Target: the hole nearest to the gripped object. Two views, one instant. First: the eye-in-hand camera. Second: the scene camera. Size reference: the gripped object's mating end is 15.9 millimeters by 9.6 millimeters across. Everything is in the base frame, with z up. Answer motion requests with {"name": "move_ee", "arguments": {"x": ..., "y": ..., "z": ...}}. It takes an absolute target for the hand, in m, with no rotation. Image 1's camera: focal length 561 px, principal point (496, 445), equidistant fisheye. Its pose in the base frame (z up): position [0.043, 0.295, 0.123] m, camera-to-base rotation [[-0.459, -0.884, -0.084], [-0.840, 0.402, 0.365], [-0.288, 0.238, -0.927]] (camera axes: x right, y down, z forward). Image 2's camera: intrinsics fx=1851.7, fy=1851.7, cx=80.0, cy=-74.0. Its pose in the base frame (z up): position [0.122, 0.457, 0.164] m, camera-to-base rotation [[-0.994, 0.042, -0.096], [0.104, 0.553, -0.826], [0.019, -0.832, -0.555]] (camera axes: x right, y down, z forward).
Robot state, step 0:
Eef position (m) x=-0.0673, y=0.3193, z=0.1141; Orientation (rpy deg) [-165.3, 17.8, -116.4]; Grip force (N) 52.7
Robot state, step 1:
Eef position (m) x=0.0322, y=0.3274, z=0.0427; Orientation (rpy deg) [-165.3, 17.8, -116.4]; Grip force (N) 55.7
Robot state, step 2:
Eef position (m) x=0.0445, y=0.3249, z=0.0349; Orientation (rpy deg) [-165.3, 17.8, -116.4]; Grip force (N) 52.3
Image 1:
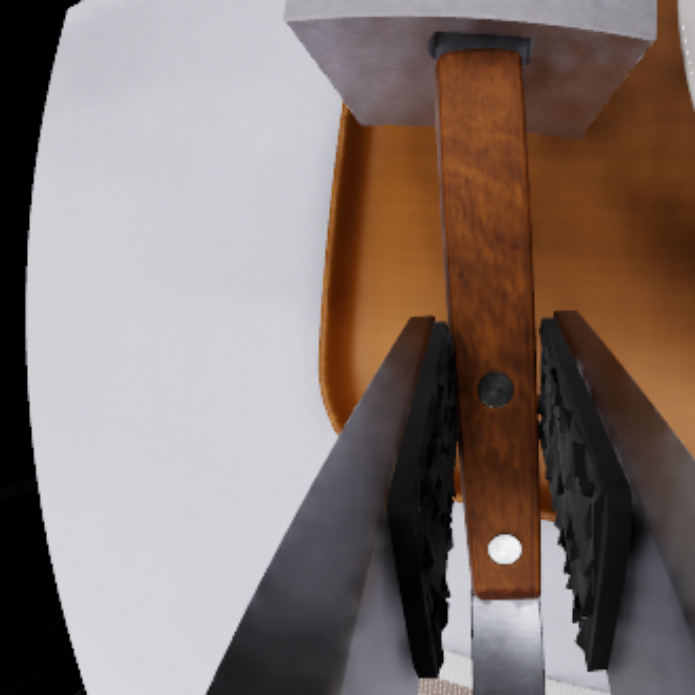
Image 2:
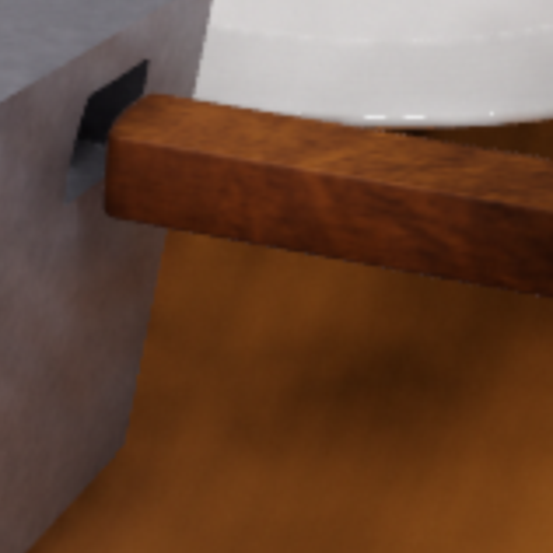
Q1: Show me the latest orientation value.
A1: [-165.3, 17.8, -116.4]
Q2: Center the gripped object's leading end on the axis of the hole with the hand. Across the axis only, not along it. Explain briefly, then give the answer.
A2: Now at x=0.0445, y=0.3249, z=0.0349
Move by x=-0.0006, y=-0.0009, z=0.0016
x: 0.0445 - 0.0006 = 0.0439
y: 0.3249 - 0.0009 = 0.3240
z: 0.0349 + 0.0016 = 0.0365
So: {"name": "move_ee", "arguments": {"x": 0.0439, "y": 0.3240, "z": 0.0365}}
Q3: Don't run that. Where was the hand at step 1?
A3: x=0.0322, y=0.3274, z=0.0427
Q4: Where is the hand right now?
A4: x=0.0445, y=0.3249, z=0.0349
